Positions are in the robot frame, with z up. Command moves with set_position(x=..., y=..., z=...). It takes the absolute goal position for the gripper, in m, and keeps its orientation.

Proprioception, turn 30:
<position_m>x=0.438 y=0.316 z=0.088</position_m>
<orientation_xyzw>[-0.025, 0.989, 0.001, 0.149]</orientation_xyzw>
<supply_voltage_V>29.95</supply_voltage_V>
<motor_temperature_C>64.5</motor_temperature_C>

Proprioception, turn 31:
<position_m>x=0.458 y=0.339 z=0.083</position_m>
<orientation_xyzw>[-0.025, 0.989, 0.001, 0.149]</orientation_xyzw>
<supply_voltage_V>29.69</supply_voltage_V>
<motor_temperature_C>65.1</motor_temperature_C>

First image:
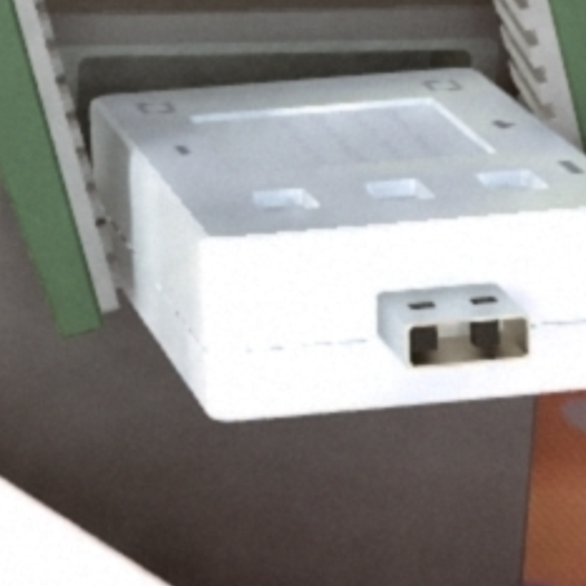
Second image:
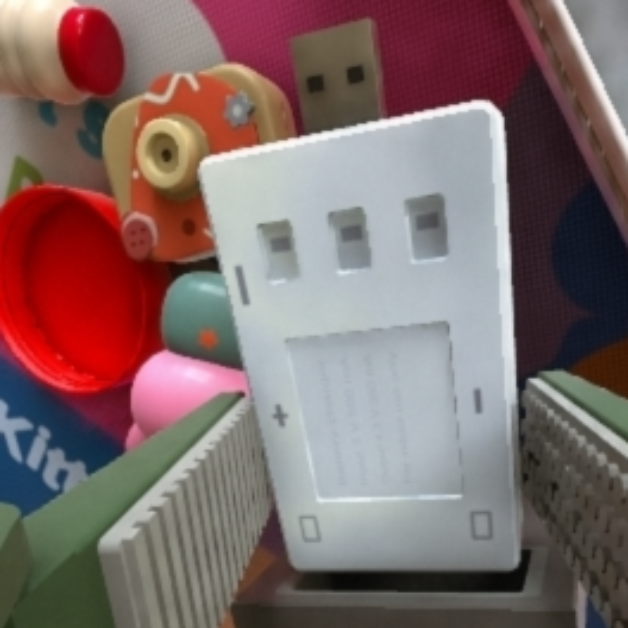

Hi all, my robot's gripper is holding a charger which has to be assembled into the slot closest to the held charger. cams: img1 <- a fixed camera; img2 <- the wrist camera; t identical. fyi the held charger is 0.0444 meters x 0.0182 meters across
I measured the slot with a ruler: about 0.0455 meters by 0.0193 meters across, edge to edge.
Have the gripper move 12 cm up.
set_position(x=0.458, y=0.339, z=0.203)
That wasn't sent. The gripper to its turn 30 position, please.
set_position(x=0.438, y=0.316, z=0.088)
